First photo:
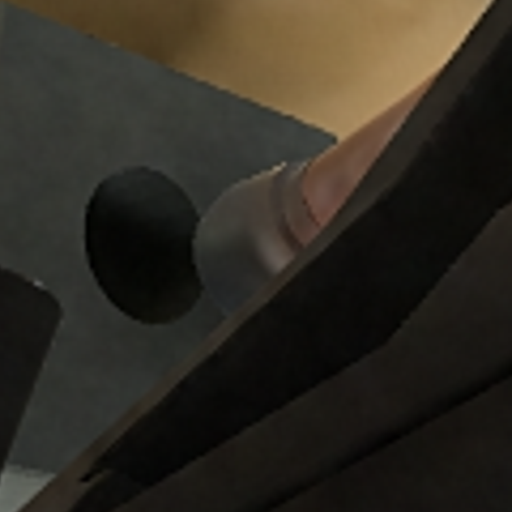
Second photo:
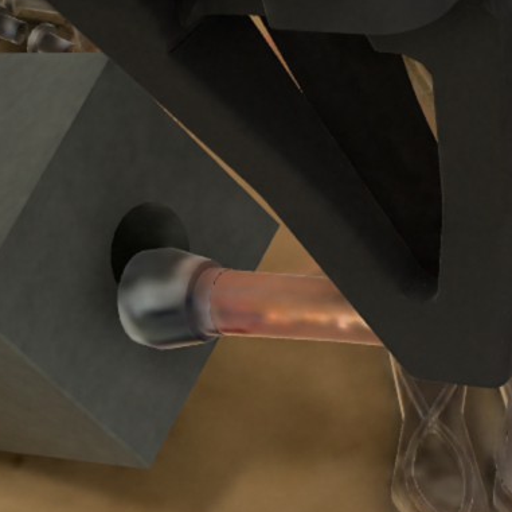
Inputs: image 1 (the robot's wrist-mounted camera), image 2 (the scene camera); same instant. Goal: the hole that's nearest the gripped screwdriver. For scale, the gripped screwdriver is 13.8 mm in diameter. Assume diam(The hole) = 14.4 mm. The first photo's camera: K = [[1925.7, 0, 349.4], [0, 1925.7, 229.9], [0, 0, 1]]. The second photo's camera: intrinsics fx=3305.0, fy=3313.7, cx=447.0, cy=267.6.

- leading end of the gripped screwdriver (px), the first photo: [240, 275]
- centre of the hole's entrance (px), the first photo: [147, 244]
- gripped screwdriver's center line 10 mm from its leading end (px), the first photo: [305, 229]
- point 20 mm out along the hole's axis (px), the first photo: [303, 196]
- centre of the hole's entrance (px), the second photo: [150, 254]
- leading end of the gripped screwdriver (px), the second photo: [134, 296]
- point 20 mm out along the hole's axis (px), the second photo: [247, 259]
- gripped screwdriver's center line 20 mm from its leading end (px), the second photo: [255, 304]
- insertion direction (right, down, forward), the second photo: [-0.72, -0.04, 0.69]
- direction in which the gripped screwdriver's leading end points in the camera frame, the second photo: [-0.86, -0.05, 0.50]
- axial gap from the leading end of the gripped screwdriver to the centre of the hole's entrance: 3.7 mm
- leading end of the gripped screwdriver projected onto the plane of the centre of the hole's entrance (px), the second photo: [116, 294]
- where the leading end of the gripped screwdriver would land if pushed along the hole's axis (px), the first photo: [213, 283]
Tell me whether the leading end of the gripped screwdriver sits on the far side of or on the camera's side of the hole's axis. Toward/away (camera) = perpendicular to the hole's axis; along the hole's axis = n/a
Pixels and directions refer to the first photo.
far side
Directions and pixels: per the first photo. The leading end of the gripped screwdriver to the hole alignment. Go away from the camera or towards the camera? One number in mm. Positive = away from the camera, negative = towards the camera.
-6.4
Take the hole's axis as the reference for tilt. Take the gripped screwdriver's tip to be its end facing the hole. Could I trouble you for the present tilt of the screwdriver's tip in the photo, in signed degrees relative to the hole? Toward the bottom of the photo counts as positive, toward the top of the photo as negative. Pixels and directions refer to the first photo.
+14°
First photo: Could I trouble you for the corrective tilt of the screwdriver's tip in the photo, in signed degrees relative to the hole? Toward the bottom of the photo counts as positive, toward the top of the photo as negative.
-14°
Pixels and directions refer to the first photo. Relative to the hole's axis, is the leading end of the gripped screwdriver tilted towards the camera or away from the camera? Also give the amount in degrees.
1 degree away
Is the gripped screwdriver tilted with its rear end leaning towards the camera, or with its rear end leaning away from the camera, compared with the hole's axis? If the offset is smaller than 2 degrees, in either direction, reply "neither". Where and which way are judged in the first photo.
neither
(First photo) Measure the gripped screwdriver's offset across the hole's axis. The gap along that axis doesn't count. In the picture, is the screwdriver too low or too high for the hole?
It's too low in the picture.
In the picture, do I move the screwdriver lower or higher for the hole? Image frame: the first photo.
Move it higher in the picture.
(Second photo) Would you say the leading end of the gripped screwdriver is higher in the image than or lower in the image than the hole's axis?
lower
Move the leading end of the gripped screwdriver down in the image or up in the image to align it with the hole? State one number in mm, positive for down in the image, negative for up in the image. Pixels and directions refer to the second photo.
-5.9
